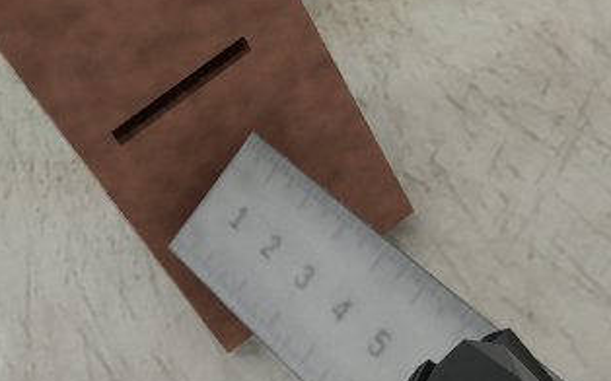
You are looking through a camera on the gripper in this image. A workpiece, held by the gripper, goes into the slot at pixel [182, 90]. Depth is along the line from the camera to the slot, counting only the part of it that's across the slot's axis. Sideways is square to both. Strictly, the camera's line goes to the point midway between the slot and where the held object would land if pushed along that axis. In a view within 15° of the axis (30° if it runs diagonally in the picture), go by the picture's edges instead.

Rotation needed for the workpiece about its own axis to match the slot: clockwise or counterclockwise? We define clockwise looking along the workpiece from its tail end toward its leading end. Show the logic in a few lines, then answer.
Across its leading end, its midline runs from (169, 247) to (254, 132)
Matched to the slot, that would run from (156, 235) to (265, 145)
So it's rolled about 19° counterclockwise
So: Clockwise

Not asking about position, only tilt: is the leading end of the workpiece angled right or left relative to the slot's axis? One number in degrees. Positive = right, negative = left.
-3

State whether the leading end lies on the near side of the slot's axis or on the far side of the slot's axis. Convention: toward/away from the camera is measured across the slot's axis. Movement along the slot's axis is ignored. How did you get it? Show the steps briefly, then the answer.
Leading end at (211, 190), slot at (182, 90)
Gap along the axis ≈ 3.2 mm
Pushed straight in, it lands at (204, 182)
Its miss has a component of 81.6 px to the far side
Scale that way ≈ 4.88 px/mm
Offset = 81.6 / 4.88 = 16.7 mm
So: Far side

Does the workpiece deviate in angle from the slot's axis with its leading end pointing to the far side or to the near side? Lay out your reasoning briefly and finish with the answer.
If it were straight, the workpiece would be seen about 36° from end-on
It's seen about 43° from end-on
Its tail end leans 43 - 36 = 7° to the far side, so its leading end points to the near side
So: Near side

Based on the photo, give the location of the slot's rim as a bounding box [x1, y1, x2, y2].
[110, 35, 251, 146]

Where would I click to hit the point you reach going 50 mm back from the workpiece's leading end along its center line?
(382, 343)

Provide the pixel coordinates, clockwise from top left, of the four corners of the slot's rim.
(110, 132), (243, 35), (251, 50), (120, 146)

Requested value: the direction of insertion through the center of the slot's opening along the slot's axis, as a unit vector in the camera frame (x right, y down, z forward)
[-0.47, -0.45, 0.76]

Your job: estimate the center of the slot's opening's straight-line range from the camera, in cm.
22.1 cm

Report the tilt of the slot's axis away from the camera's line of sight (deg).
32°

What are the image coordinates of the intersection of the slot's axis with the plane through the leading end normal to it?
(189, 97)
